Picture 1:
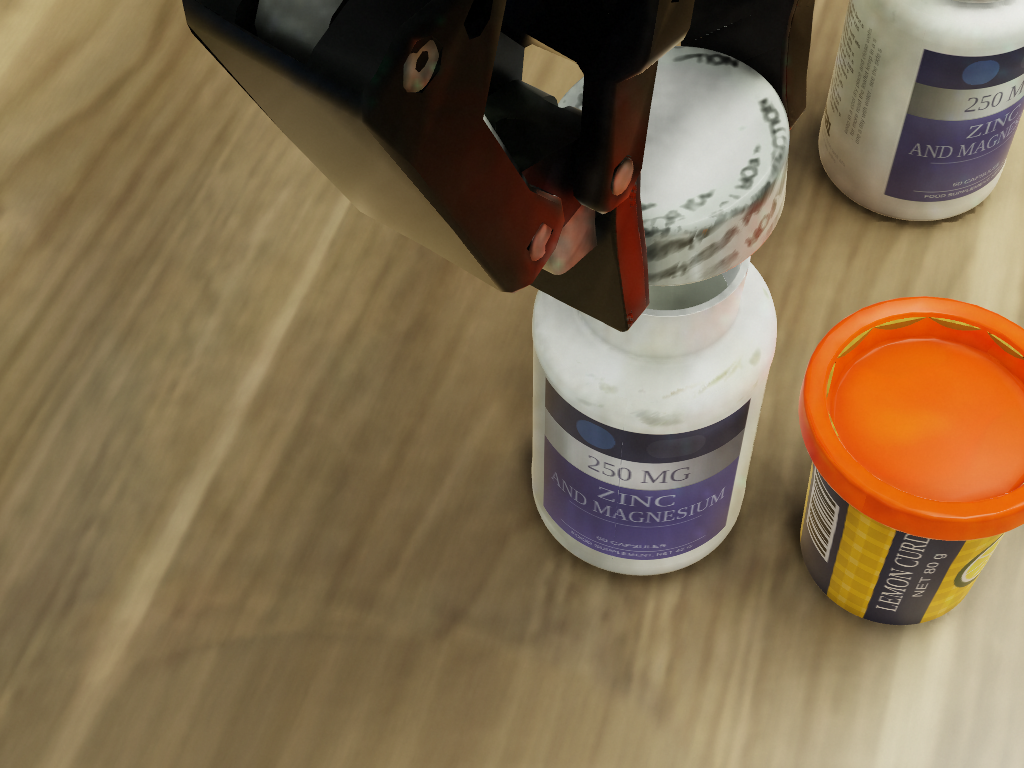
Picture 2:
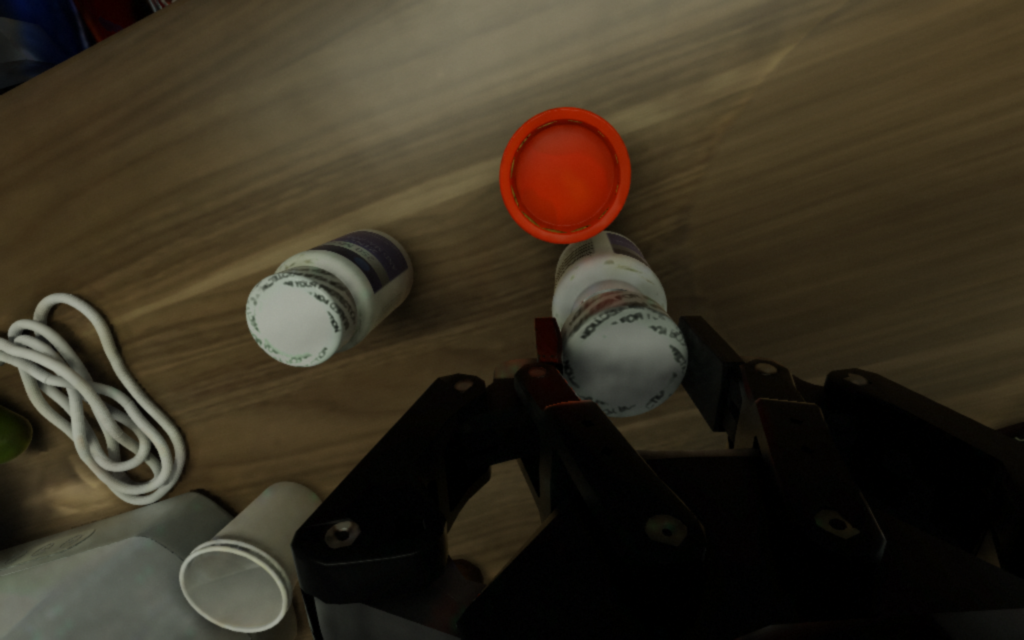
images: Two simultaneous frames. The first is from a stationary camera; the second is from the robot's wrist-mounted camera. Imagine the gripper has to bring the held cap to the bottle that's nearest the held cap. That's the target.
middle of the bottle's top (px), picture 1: (662, 246)
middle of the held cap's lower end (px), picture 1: (669, 199)
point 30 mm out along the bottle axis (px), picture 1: (675, 126)
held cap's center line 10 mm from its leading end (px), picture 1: (665, 161)
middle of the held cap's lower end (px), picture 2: (615, 341)
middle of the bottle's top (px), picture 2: (612, 330)
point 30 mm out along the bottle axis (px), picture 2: (620, 364)
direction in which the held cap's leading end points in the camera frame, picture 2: [0.00, -0.41, 0.91]
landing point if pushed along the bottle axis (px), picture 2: (612, 329)
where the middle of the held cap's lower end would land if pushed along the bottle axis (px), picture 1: (664, 246)
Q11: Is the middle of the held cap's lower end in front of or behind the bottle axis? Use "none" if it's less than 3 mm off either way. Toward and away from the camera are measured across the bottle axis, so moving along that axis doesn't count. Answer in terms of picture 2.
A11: none
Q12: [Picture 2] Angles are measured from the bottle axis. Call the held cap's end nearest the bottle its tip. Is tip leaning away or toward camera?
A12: toward
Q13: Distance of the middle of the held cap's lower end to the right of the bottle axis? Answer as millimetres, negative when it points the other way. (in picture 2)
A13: 0
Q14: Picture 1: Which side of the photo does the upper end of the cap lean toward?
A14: The left.
